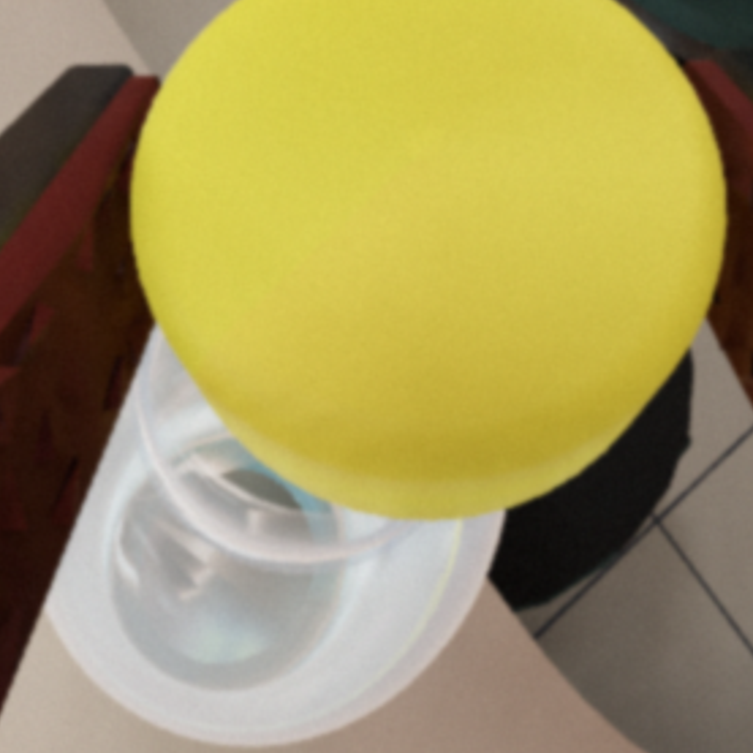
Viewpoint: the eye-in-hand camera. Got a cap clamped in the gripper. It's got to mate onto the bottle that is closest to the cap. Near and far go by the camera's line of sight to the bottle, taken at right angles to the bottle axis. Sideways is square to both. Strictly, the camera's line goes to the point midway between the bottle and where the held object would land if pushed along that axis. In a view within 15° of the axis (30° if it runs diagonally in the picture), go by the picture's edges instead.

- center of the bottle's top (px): [331, 328]
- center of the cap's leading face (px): [423, 248]
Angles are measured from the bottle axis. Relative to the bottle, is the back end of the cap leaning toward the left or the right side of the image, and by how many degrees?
Toward the left side, 11 degrees
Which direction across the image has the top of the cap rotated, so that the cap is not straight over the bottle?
Left
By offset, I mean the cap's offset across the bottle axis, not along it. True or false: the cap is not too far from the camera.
False
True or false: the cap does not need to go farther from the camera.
True
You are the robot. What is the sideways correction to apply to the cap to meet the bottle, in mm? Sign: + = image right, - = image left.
-4.0 mm
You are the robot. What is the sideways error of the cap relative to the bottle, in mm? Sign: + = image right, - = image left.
+4.0 mm
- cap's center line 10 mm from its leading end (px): [425, 194]
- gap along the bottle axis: 16.8 mm
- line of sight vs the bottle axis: 19 degrees
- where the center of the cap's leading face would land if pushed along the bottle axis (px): [384, 315]
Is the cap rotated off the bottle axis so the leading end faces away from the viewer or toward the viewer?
away
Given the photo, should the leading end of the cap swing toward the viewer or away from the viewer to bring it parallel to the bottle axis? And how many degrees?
toward, 6 degrees
